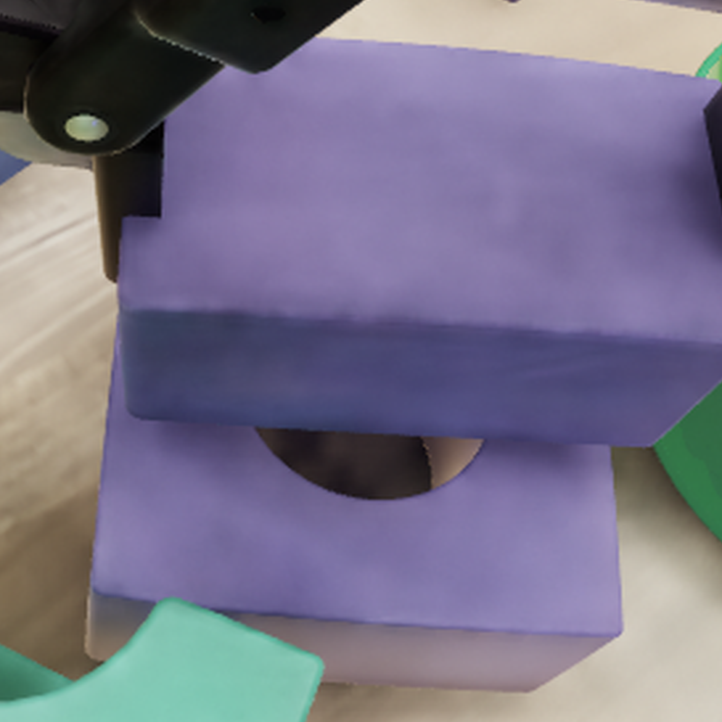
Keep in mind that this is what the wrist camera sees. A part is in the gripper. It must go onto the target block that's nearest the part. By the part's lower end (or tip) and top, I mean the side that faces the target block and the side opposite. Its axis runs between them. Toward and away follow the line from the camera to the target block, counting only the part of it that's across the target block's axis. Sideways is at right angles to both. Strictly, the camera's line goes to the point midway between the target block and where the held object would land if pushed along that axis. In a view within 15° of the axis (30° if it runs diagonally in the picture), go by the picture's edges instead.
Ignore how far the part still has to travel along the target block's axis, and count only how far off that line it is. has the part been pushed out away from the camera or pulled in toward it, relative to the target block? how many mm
pushed out away from the camera, 6 mm

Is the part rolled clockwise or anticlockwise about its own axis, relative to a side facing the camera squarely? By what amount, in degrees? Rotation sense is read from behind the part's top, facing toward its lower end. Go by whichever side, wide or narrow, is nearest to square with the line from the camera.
Anticlockwise, 22.9°

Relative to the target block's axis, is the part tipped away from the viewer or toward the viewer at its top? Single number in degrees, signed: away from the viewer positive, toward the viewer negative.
-6.5

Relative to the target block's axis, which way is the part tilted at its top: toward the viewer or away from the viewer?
Toward

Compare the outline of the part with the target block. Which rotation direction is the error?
Counterclockwise

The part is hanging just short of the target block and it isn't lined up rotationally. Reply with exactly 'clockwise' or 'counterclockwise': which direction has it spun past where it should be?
counterclockwise

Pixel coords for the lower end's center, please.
(399, 310)

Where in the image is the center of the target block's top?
(370, 375)

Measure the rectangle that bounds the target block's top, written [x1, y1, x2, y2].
[85, 142, 628, 640]

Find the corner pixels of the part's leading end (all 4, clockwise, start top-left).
(142, 177), (633, 214), (658, 450), (124, 422)

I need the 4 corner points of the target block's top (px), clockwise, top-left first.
(135, 142), (586, 199), (628, 640), (85, 599)

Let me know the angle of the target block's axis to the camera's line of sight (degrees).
31.0°

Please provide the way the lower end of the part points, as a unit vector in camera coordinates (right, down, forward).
[-0.04, 0.39, 0.92]

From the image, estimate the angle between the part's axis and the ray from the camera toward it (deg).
27.8°

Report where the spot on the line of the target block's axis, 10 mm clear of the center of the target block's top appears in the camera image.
(386, 342)

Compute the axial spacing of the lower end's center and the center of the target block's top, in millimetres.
10 mm

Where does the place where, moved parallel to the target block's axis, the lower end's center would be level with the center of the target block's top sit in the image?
(384, 344)
